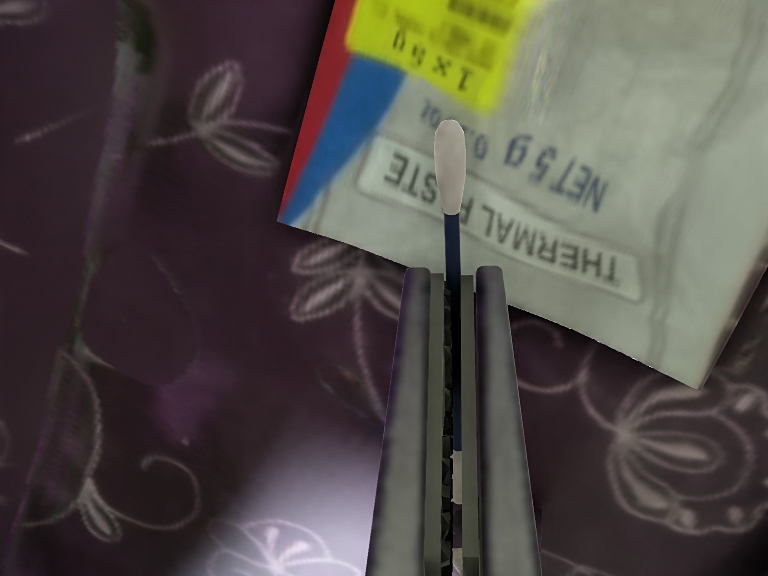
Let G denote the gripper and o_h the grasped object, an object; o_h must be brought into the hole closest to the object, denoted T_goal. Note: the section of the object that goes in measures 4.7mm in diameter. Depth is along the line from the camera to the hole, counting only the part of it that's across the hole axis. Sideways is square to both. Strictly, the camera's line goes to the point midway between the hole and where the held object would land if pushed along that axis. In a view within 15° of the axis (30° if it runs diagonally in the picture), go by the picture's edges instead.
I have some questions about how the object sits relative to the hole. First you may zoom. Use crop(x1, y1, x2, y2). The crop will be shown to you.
crop(310, 376, 510, 576)
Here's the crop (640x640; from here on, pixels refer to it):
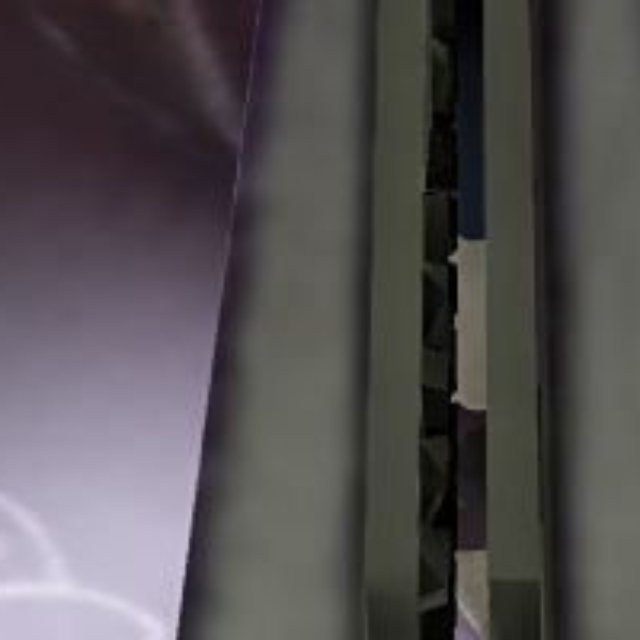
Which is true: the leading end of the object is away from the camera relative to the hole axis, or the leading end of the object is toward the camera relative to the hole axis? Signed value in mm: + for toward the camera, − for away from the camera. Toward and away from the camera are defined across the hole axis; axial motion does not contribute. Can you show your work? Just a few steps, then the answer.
Leading end at (478, 400), hole at (489, 465)
Gap along the axis ≈ 1.6 mm
Pushed straight in, it lands at (489, 417)
Its miss has a component of 40.5 px away from the camera
Scale that way ≈ 12.19 px/mm
Offset = 40.5 / 12.19 = 3.3 mm
So: -3.3
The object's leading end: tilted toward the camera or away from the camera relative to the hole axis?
Away
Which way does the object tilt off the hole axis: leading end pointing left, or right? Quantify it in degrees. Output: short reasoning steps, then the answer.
Leading end at (478, 400)
30 mm back along its center line: (468, 31)
If it were straight, that would be at (263, 61)
The difference has a component of 186.8 px right
At about 18.33 px/mm, that's 186.8 / 18.33 = 10.2 mm
Its back end leans asin(10.2 / 30) = 20° that way, so its leading end points left
So: 20 degrees left
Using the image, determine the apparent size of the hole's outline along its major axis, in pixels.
107
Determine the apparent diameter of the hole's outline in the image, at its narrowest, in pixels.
78
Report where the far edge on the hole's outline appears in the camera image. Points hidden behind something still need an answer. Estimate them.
(468, 432)
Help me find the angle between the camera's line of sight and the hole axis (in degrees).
45
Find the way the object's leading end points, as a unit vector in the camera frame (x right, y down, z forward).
[0.07, 0.80, 0.59]
